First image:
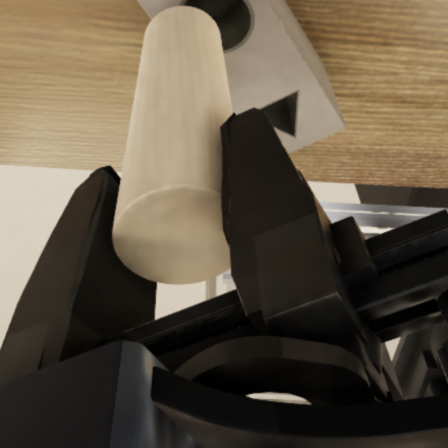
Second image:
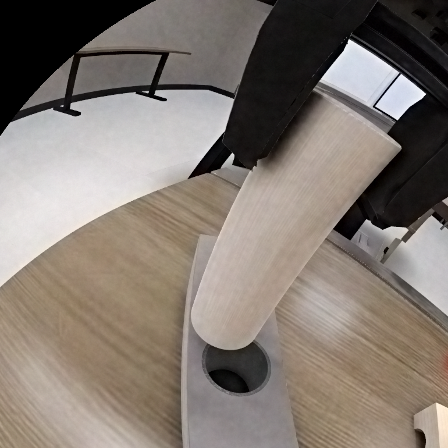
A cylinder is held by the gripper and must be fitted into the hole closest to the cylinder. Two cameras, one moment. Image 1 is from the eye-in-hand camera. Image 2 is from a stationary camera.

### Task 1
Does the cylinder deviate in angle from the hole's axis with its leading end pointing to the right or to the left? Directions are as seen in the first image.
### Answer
Left
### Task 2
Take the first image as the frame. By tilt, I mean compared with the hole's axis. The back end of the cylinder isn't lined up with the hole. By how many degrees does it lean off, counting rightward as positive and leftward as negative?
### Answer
+4°
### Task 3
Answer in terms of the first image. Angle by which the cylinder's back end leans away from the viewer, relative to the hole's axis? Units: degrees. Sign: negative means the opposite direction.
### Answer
-2
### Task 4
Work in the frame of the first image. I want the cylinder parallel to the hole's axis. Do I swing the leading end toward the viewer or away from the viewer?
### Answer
Toward
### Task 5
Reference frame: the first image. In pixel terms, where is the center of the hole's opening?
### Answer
(215, 20)
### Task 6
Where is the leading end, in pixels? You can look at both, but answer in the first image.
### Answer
(182, 39)
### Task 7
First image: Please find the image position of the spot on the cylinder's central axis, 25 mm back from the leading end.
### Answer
(182, 74)
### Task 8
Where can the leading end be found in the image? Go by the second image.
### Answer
(224, 320)
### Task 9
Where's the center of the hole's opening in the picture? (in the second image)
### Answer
(237, 362)
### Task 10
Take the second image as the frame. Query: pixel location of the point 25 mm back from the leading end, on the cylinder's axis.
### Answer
(245, 278)
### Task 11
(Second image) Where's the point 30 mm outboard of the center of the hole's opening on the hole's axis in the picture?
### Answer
(255, 323)
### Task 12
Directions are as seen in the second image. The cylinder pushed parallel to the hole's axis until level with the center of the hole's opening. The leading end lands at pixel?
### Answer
(216, 346)
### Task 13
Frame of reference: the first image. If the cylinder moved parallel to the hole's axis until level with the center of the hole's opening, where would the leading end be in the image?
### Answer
(185, 16)
